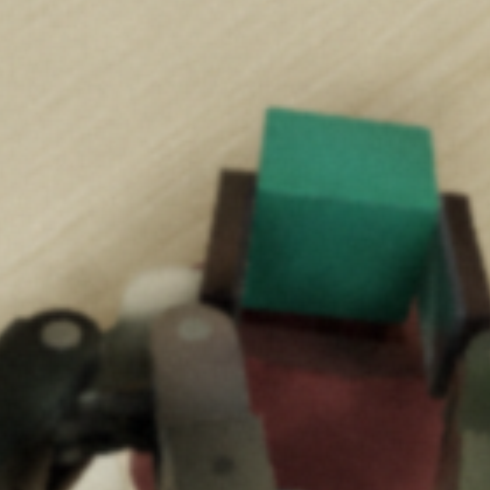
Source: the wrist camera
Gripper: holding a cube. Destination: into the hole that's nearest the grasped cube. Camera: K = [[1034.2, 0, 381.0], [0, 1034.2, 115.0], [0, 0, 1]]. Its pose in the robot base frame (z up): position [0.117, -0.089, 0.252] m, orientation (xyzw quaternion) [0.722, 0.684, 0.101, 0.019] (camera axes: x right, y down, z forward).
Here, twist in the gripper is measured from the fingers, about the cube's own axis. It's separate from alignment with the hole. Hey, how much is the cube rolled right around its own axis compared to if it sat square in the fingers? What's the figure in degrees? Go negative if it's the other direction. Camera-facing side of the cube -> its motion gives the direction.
-1
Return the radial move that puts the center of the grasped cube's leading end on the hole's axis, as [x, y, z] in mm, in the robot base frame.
[0.0, 0.2, -0.7]
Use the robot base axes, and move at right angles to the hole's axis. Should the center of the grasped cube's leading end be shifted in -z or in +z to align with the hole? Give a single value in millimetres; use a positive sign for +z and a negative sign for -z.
-0.7
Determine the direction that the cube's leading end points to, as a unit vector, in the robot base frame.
[0.87, -0.16, -0.47]
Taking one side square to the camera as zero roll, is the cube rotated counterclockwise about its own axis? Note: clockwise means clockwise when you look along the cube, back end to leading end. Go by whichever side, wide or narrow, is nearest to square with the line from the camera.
Yes
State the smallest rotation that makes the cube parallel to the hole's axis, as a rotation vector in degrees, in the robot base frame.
[-7, -27, -3]
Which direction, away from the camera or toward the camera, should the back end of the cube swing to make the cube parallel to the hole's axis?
Away
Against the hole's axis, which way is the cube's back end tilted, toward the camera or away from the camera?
Toward
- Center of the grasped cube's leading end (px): [325, 272]
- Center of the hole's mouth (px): [318, 310]
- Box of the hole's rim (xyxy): [233, 278, 408, 346]
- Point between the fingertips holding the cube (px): [337, 210]
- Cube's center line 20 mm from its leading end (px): [340, 201]
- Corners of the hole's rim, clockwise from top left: [236, 278], [392, 301], [408, 346], [233, 321]
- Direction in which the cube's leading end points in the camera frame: [-0.18, 0.79, 0.59]
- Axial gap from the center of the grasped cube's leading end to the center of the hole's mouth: 8.6 mm
